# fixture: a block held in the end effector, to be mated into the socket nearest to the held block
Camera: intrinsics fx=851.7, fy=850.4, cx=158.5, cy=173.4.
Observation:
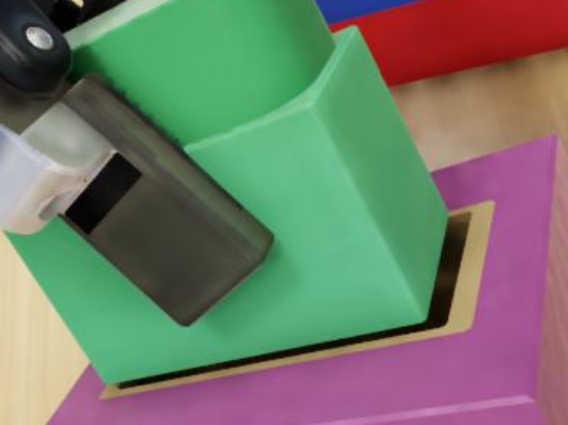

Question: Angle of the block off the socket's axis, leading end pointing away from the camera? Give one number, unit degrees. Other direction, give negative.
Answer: 1
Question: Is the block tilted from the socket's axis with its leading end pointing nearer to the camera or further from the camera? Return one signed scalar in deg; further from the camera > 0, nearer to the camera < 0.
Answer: 1
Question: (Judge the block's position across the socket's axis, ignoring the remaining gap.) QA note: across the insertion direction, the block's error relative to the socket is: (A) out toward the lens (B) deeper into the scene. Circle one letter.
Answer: B
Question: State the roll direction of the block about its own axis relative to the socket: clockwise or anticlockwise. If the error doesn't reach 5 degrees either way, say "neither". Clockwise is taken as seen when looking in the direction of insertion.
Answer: neither
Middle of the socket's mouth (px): [287, 303]
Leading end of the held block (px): [271, 301]
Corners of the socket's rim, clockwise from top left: [182, 288], [472, 210], [446, 326], [116, 390]
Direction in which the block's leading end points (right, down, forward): [0.49, 0.83, 0.27]
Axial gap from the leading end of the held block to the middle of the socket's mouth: 1.1 mm
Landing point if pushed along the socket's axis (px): [273, 306]
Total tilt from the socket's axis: 1 degree
